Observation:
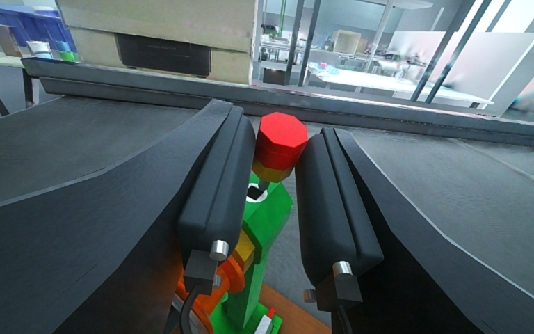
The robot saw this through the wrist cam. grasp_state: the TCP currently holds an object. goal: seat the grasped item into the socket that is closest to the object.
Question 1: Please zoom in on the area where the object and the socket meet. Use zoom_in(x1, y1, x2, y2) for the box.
zoom_in(210, 140, 320, 250)
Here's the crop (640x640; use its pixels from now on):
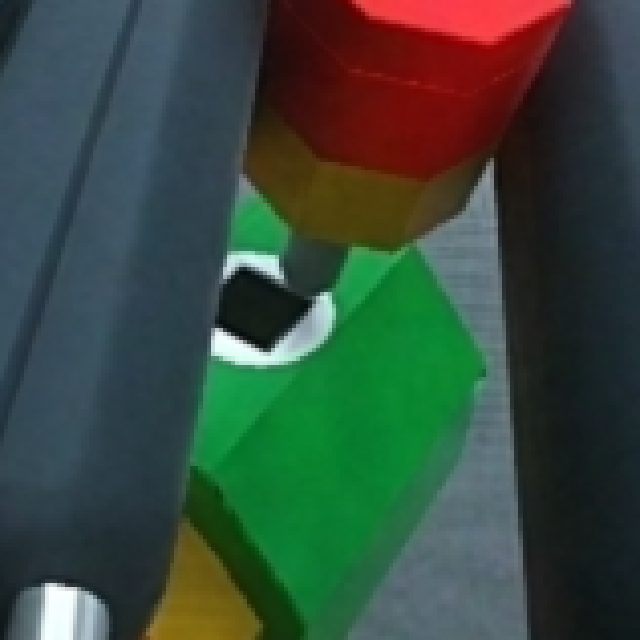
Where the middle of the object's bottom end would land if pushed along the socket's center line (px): (303, 294)
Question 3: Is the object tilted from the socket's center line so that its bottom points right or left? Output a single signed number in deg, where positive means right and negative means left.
-6
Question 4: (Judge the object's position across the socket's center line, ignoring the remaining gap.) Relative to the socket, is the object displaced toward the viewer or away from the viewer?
Away from the viewer
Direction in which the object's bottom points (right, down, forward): [-0.21, 0.61, 0.76]
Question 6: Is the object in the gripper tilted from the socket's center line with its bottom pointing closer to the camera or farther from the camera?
Farther
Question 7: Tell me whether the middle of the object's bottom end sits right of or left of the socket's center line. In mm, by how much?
Right, 3.8 mm
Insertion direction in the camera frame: [-0.13, 0.81, 0.57]
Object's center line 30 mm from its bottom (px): (401, 19)
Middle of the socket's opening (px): (254, 306)
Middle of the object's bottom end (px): (305, 280)
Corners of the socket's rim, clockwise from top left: (195, 310), (243, 267), (311, 301), (266, 347)
